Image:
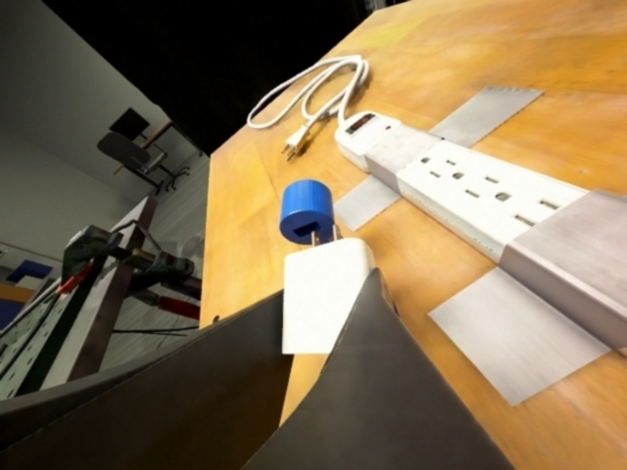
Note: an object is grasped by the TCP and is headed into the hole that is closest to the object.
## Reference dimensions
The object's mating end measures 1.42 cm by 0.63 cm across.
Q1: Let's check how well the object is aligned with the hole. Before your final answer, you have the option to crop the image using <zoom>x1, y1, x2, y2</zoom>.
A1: <zoom>240, 180, 410, 350</zoom>
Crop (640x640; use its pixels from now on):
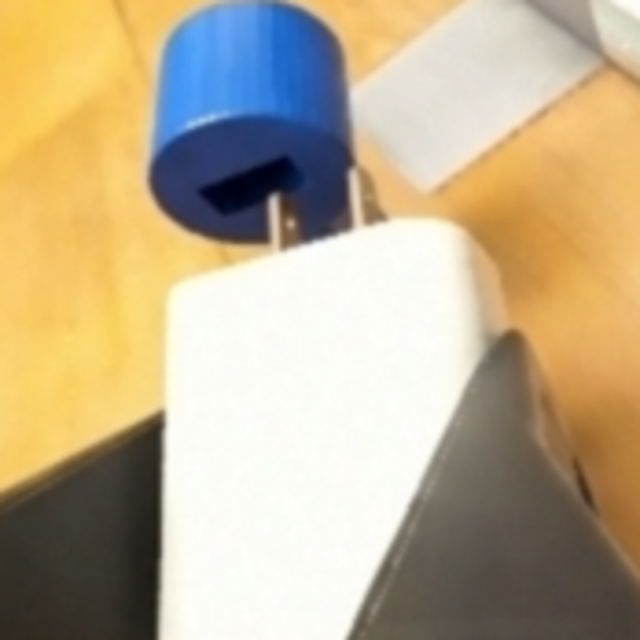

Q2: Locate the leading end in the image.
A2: (321, 183)

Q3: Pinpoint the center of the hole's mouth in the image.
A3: (253, 187)

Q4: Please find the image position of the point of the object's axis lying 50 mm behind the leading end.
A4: (353, 568)

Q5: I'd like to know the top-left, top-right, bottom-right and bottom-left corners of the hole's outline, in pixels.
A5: (194, 190), (286, 155), (311, 185), (223, 216)

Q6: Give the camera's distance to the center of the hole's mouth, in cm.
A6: 11.4 cm

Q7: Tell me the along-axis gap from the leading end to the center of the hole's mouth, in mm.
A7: 3 mm

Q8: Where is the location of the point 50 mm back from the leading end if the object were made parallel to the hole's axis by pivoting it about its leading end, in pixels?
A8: (346, 559)

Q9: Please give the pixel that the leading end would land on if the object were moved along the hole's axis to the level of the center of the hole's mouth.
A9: (320, 165)

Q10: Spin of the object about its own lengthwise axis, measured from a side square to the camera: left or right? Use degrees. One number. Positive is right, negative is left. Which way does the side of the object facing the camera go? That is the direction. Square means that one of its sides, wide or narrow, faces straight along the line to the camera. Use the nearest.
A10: -25

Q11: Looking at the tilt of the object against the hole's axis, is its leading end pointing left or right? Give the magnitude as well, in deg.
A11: Left, 1 deg

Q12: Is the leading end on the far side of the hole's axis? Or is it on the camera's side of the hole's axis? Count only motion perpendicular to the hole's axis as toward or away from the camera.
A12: Camera's side

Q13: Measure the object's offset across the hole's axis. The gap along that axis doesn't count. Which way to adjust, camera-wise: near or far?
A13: Far.

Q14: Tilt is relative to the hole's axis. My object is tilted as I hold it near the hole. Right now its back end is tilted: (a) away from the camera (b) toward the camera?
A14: a

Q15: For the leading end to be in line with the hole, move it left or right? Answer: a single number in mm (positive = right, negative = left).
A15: -10

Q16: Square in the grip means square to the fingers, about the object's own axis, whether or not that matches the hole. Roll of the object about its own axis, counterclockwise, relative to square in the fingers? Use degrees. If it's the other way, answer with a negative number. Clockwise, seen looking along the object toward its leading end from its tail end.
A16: 1
